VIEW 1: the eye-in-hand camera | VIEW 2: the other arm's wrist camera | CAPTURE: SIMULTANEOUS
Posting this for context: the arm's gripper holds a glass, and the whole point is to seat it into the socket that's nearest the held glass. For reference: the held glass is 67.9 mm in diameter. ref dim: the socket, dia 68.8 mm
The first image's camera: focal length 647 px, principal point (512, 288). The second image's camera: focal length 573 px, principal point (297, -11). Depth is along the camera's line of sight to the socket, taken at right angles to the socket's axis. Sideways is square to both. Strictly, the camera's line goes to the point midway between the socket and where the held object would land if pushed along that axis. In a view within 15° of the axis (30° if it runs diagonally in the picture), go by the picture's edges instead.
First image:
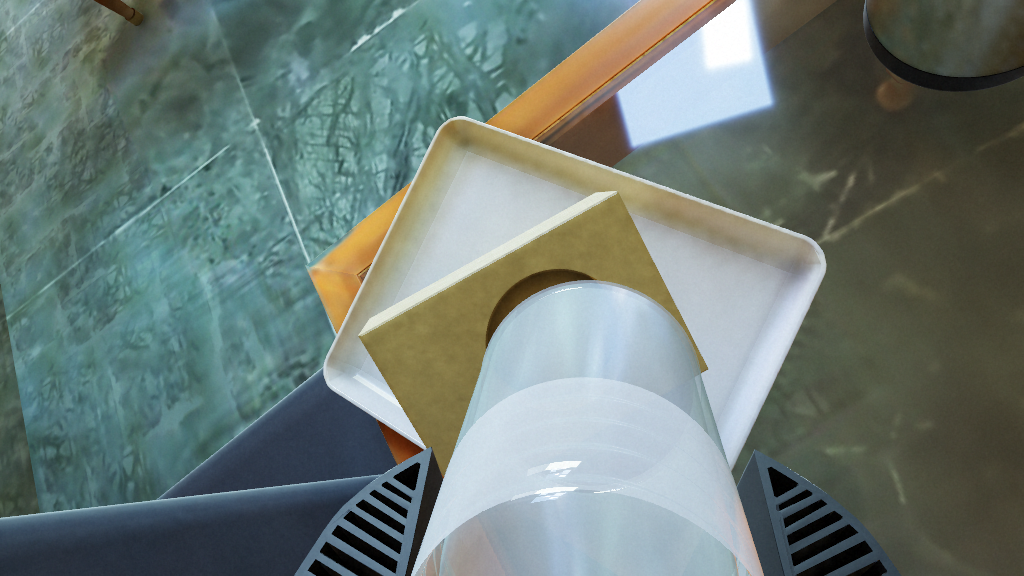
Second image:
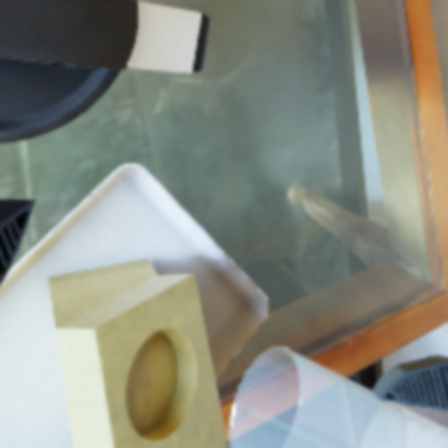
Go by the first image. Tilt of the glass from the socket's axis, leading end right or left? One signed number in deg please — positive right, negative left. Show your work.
Leading end at (588, 388)
50 mm back along its center line: (587, 450)
If it were straight, that would be at (635, 447)
The difference has a component of 46.8 px left
At about 4.19 px/mm, that's 46.8 / 4.19 = 11.2 mm
Its tail end leans asin(11.2 / 50) = 13° that way, so its leading end points right
Final answer: 13
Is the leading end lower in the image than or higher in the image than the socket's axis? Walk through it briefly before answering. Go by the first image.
Leading end at (588, 388), socket at (558, 341)
Gap along the axis ≈ 105.9 mm
Pushed straight in, it lands at (540, 325)
Its miss has a component of 15.8 px up in the image
Scale that way ≈ 2.08 px/mm
Offset = 15.8 / 2.08 = 7.6 mm
Final answer: higher
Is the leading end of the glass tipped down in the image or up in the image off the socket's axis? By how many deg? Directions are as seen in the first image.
1° up
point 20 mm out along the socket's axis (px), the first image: (565, 350)
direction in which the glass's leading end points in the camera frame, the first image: [0.12, -0.14, 0.98]
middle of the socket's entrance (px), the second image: (163, 381)
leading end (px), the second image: (266, 407)
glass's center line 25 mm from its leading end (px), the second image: (298, 422)
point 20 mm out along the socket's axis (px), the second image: (182, 383)
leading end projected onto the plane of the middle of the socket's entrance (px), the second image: (153, 395)
